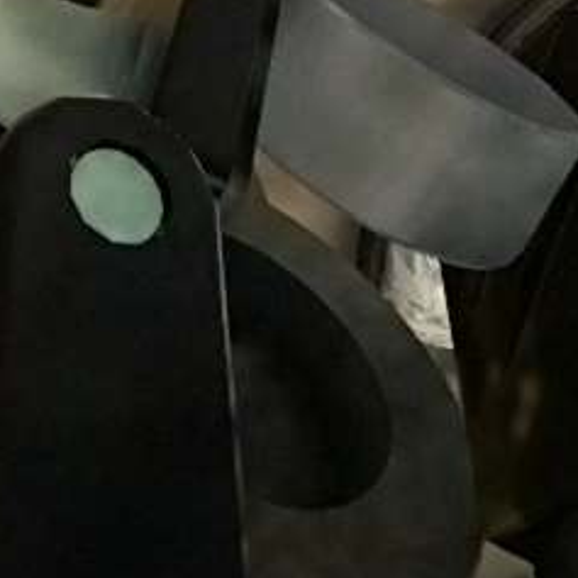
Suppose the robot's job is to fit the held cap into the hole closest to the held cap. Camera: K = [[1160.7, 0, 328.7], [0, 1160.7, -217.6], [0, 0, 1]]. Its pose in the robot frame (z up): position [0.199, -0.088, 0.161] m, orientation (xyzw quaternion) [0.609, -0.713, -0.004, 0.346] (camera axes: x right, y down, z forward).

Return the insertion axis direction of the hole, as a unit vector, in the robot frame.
[-0.80, 0.60, 0.00]

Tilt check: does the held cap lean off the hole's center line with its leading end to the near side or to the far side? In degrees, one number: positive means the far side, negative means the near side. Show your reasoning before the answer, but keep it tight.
If it were straight, the held cap would be seen about 67° from end-on
It's seen about 74° from end-on
Its rear end leans 74 - 67 = 7° to the far side, so its leading end points to the near side
Final answer: -7

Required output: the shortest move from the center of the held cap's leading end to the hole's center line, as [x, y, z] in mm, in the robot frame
[0.1, 0.2, 0.2]

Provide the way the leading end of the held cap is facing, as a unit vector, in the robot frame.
[-0.75, 0.65, 0.11]
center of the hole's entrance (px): [238, 346]
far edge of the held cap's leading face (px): [382, 123]
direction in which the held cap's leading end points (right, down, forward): [-0.50, 0.87, 0.03]
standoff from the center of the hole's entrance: 18.6 mm
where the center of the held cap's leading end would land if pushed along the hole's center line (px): [238, 344]
